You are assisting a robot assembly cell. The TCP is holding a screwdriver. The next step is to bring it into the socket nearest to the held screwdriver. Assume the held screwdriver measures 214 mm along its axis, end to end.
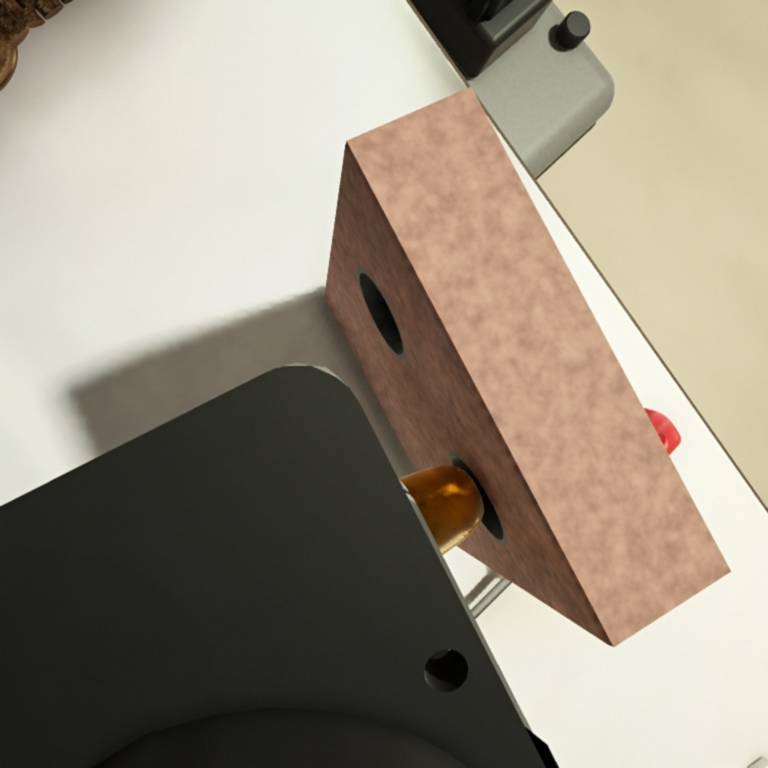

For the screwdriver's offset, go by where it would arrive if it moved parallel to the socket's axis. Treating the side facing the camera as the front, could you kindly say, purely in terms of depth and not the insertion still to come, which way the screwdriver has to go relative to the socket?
Toward the back

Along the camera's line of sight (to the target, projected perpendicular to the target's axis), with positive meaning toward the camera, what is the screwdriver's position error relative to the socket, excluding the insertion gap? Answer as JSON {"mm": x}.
{"mm": 7.7}

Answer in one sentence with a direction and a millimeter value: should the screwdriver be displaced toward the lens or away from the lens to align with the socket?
It should be displaced 7.7 mm away from the lens.

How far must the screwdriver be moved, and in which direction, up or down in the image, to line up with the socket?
2.6 mm down

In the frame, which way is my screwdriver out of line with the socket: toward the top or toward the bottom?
top
